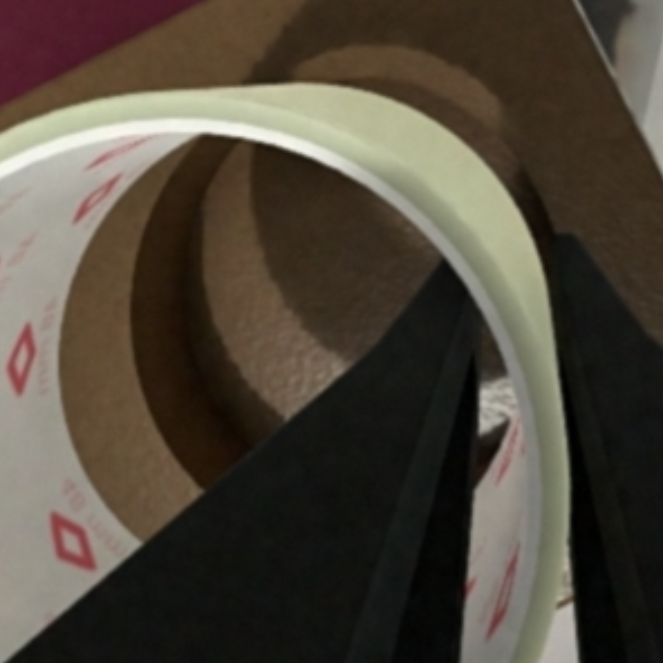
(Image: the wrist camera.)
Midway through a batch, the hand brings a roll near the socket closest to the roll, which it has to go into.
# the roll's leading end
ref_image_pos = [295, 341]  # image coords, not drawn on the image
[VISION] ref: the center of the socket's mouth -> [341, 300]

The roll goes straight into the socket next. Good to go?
No. Tilt the roll's back end 9.0° left, pivoting on its leading end. Move the roll 2.0 mm left. Then slide it straight in.

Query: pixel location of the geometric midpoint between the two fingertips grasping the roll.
[517, 270]

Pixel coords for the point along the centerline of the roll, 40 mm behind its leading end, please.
[191, 466]

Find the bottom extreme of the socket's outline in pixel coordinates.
[331, 549]

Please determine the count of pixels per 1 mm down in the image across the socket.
5.3

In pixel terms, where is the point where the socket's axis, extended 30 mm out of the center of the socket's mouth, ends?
[267, 350]

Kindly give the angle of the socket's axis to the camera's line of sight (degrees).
25.2°

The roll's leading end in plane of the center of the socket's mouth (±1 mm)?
no

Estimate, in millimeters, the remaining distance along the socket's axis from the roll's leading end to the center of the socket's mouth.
24.6 mm

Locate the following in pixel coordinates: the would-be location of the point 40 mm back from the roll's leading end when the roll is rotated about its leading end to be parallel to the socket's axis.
[138, 452]

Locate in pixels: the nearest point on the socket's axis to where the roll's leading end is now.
[283, 339]

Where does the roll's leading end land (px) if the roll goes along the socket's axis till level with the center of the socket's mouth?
[350, 302]
